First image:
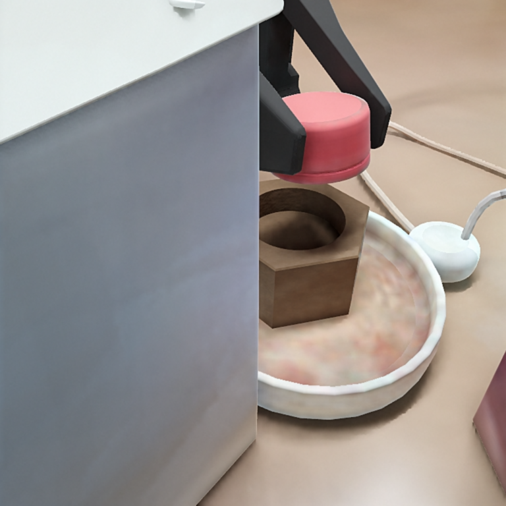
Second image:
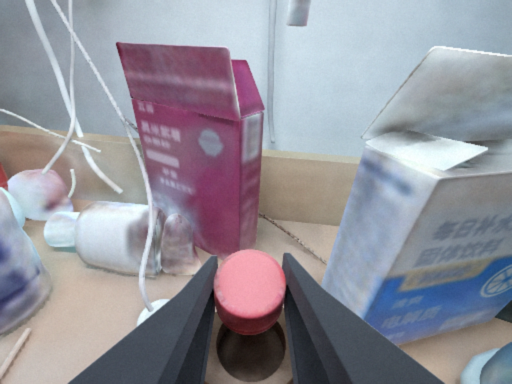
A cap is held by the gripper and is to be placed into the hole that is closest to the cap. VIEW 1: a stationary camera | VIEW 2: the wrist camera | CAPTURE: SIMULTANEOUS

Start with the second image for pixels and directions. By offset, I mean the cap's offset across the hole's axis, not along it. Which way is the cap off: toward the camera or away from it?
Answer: Away from the camera, 6 mm.
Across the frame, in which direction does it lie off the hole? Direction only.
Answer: left
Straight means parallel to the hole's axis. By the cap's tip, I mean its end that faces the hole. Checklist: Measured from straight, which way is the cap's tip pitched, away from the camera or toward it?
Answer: The tip is pitched 10° away from the camera.
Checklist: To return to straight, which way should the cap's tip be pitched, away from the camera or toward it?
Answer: The tip should be pitched 10° toward the camera.
